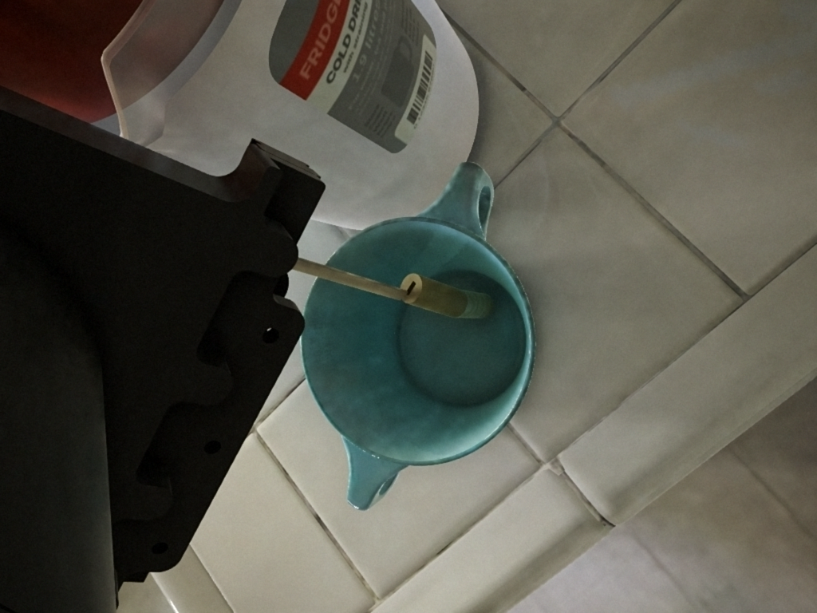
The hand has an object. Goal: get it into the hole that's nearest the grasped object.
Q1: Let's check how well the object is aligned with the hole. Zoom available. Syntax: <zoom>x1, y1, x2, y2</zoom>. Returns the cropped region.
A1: <zoom>330, 240, 430, 340</zoom>
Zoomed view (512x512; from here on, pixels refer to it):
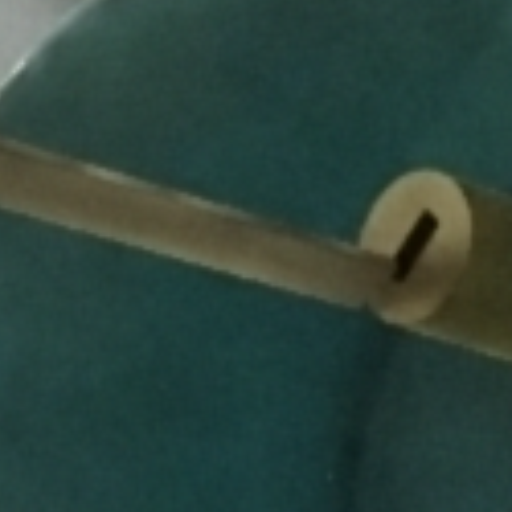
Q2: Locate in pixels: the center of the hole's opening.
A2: [413, 246]
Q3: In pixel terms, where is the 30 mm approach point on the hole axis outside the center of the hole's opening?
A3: [106, 144]
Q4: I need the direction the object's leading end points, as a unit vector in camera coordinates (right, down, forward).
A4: [0.67, 0.19, 0.72]
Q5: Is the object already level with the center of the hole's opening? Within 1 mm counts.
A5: Yes
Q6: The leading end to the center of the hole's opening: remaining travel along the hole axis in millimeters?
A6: 0.1 mm
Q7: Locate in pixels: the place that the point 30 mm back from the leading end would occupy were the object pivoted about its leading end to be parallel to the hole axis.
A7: [66, 185]
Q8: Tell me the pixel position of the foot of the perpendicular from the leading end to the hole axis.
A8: [412, 246]
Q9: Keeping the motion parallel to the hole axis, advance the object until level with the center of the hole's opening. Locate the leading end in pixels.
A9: [375, 283]
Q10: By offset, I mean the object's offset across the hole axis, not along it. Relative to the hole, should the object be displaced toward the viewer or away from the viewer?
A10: Toward the viewer
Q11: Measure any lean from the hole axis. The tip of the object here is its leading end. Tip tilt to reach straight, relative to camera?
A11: 2° toward the camera.
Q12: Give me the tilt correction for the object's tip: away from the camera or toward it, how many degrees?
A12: Toward the camera, 2°
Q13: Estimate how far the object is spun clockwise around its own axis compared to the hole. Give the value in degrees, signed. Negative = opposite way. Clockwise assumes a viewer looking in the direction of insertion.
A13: +15
